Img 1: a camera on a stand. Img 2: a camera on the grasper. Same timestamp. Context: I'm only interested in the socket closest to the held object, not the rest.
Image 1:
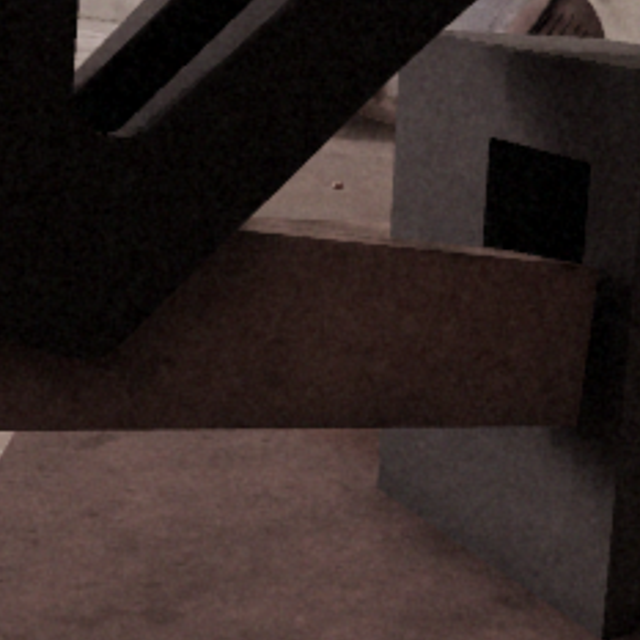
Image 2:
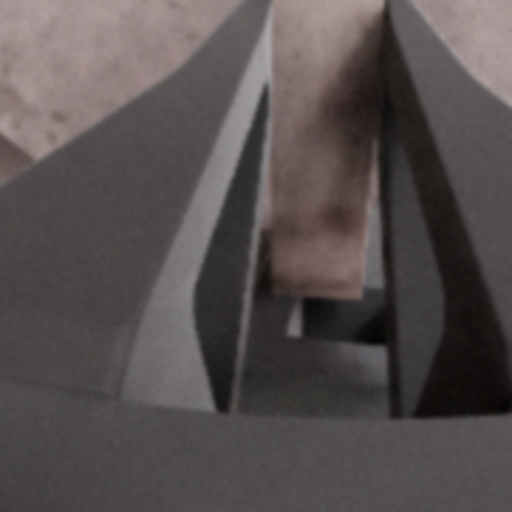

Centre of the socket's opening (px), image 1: (532, 229)
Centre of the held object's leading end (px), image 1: (542, 334)
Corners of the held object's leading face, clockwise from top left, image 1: (506, 249), (603, 268), (581, 427), (486, 395)
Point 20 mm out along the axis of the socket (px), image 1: (357, 242)
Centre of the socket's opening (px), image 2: (343, 312)
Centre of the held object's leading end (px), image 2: (318, 269)
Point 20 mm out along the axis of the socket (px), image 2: (349, 220)
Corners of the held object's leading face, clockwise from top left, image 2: (279, 239), (362, 244), (361, 301), (271, 295)
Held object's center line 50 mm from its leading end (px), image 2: (327, 37)
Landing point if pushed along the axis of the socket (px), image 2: (318, 278)
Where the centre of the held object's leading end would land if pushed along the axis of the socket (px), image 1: (560, 332)
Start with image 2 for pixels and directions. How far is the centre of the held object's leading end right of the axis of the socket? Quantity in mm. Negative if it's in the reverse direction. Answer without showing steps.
-4.9
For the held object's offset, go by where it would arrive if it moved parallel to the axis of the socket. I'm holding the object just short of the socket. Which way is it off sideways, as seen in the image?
Left.
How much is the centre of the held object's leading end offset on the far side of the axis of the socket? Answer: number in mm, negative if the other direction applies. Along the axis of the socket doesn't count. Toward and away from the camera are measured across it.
+10.0
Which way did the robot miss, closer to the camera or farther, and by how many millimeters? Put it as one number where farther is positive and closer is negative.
+10.0 mm
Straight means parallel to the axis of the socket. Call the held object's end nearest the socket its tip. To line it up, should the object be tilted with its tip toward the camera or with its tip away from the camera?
Tilt it 9.3° with its tip toward the camera.
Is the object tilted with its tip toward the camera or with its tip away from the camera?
It's tilted 9.3° with its tip away from the camera.
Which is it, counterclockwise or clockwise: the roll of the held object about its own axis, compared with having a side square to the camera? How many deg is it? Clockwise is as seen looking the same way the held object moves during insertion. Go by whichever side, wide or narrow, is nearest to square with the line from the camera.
Clockwise, 1.7°
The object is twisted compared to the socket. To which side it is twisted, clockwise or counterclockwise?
Counterclockwise
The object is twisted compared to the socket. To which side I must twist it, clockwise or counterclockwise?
Clockwise
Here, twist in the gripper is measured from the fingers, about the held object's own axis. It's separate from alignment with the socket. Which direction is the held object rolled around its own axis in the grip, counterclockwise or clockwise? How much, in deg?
Clockwise, 1.8°
